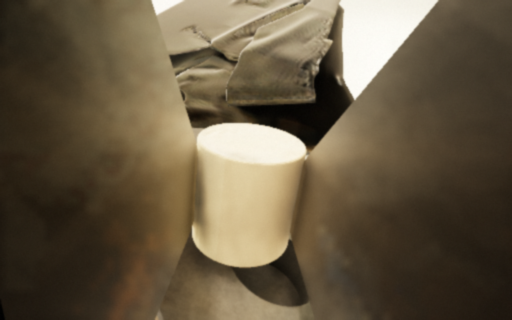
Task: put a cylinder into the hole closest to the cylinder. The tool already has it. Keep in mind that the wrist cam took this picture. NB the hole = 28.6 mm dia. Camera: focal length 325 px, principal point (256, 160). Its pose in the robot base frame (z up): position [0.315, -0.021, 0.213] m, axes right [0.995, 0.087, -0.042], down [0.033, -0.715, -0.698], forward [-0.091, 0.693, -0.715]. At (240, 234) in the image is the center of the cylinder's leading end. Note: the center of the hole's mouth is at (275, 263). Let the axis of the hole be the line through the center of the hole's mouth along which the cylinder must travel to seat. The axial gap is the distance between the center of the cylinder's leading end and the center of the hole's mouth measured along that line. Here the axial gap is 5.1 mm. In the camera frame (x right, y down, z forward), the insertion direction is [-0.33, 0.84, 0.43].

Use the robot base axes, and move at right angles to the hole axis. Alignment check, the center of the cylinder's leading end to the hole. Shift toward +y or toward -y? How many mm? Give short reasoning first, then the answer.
Move to the right ≈ 12.9 mm, along [0.92, -0.31, -0.25]
Move away from the viewer ≈ 1.4 mm, along [0.19, 0.89, -0.41]
y: 12.9 × -0.31 + 1.4 × 0.89 = -2.8 mm
=> -y, 2.8 mm

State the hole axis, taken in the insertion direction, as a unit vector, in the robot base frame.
[-0.35, -0.33, -0.88]

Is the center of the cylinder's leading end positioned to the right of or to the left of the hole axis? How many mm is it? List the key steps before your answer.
Leading end at (240, 234), hole at (275, 263)
Gap along the axis ≈ 5.1 mm
Pushed straight in, it lands at (235, 247)
Its miss has a component of 43.5 px to the left
Scale that way ≈ 3.39 px/mm
Offset = 43.5 / 3.39 = 12.8 mm
=> Left, 12.8 mm

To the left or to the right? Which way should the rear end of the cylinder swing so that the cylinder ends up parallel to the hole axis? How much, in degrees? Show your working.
Leading end at (240, 234)
20 mm back along its center line: (248, 173)
If it were straight, that would be at (264, 178)
The difference has a component of 16.6 px to the left
At about 3.75 px/mm, that's 16.6 / 3.75 = 4.4 mm
Its rear end leans asin(4.4 / 20) = 13° that way, so its leading end points to the right
=> Right, 13 deg

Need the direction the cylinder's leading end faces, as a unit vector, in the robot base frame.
[-0.13, -0.38, -0.92]

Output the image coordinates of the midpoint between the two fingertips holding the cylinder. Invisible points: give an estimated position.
(241, 187)

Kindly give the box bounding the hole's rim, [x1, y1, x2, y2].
[229, 230, 319, 306]

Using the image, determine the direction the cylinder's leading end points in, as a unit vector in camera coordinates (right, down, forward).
[-0.12, 0.91, 0.40]

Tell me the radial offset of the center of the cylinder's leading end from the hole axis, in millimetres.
12.9 mm
